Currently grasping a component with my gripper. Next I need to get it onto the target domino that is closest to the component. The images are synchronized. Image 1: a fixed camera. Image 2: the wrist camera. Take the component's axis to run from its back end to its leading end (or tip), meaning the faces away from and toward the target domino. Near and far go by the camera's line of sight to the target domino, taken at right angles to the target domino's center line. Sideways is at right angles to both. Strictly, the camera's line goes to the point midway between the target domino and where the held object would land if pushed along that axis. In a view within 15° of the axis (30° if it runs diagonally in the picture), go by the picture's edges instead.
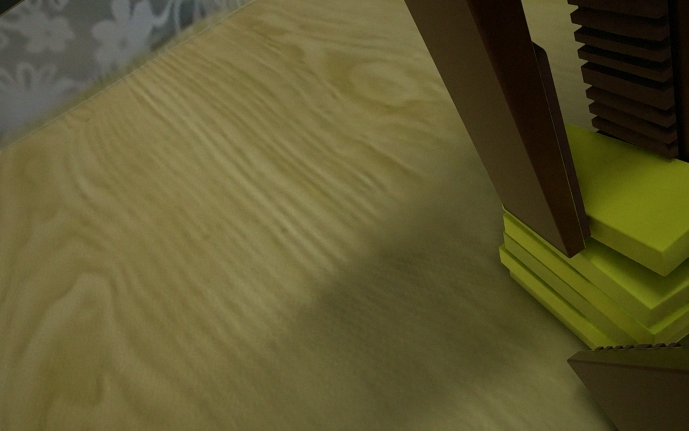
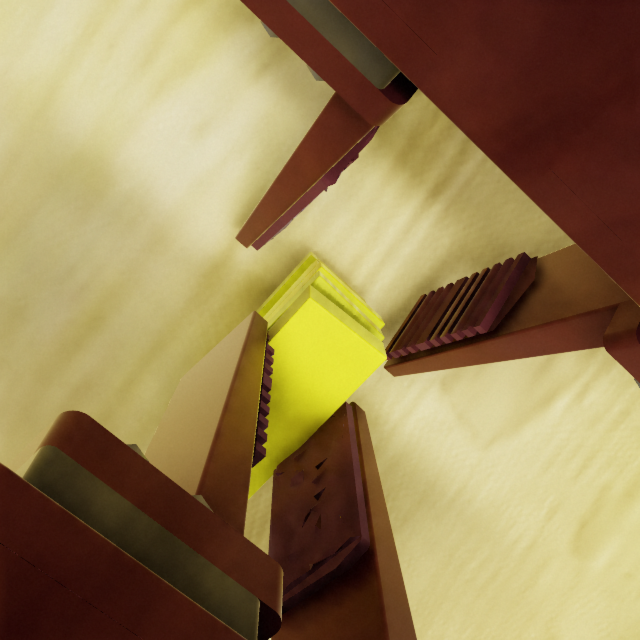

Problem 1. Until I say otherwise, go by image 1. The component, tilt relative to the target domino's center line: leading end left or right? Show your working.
Leading end at (600, 195)
10 mm back along its center line: (593, 162)
If it were straight, that would be at (602, 162)
The difference has a component of 9.1 px left
At about 5.47 px/mm, that's 9.1 / 5.47 = 1.7 mm
Its back end leans asin(1.7 / 10) = 10° that way, so its leading end points right
=> right

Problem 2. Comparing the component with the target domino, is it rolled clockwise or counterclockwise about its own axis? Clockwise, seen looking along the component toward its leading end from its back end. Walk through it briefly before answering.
Across its leading end, its midline runs from (565, 223) to (633, 168)
Matched to the target domino, that would run from (563, 222) to (636, 169)
So it's rolled about 4° counterclockwise
=> counterclockwise

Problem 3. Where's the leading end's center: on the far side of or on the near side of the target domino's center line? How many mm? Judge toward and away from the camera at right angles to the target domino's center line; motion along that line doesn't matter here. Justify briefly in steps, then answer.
Image 1: leading end at (600, 195), target domino at (599, 217)
Image 2: leading end at (276, 389), target domino at (281, 379)
Let g be the gap along the axis, d the offset away from image 1's camera, and s the offset to the right in image 1
s ≈ -0.1 mm
In image 1 it looks 4.8 mm out along the axis: 0.66 g + 0.75 d = 4.8
In image 2 it looks -0.8 mm across the axis (right is positive): -1.0 d - 0.04 s = -0.8
Solving: g = 6.4 mm, d = 0.8 mm
=> far side, 0.8 mm

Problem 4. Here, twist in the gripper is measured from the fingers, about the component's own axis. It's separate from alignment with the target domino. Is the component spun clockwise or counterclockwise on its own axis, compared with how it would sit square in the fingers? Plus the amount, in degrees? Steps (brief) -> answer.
Across its leading end, its midline runs from (565, 223) to (633, 168)
Square in the fingers, that would run from (562, 221) to (637, 170)
So it's rolled about 6° counterclockwise
=> counterclockwise, 6 degrees

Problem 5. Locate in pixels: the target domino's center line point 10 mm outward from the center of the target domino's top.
(601, 186)

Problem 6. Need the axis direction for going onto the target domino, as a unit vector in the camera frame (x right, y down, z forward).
[0.32, 0.67, 0.67]

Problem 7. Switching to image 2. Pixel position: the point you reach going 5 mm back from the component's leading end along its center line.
(276, 401)

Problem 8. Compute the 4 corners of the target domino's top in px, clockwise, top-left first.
(319, 274), (386, 338), (245, 477), (177, 419)

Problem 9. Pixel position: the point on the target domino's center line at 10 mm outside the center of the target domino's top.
(280, 394)

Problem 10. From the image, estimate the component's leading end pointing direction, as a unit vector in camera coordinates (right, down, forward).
[-0.02, -0.39, 0.92]

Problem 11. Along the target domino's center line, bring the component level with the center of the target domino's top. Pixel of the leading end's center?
(277, 379)

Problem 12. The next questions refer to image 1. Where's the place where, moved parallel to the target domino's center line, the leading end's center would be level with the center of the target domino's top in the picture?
(599, 215)
